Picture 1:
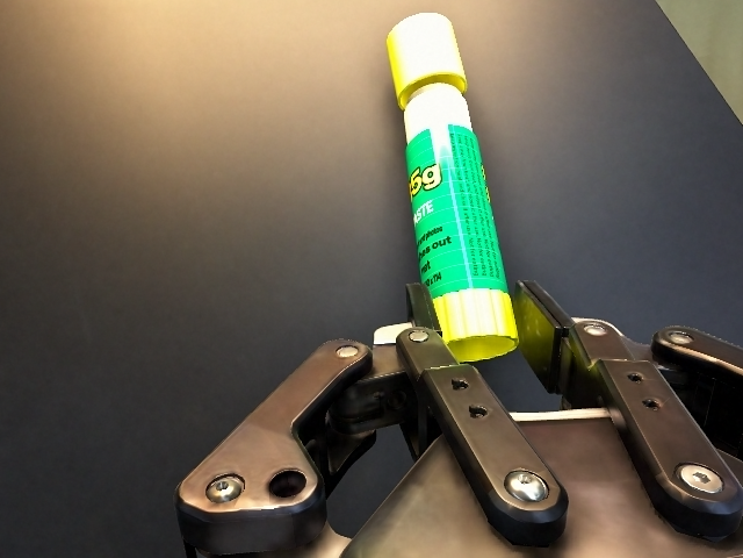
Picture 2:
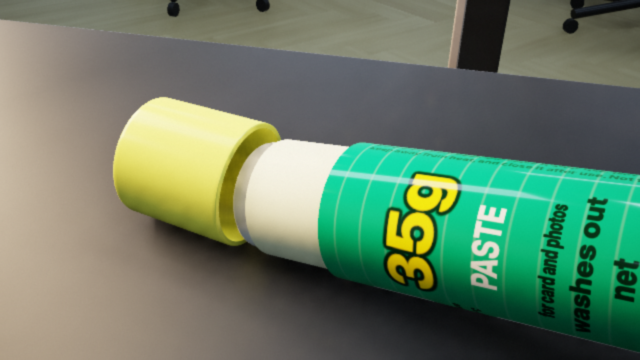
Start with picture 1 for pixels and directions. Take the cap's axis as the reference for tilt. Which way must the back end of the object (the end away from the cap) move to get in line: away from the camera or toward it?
Away from the camera
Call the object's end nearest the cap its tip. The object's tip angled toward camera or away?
away
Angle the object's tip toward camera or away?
toward
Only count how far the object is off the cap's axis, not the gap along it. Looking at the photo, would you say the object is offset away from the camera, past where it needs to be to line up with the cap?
Yes
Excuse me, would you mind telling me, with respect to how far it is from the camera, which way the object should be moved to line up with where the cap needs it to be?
Nearer the camera
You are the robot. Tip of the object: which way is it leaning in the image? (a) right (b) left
a
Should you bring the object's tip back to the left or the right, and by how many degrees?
The left, 3°
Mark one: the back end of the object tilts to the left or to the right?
left
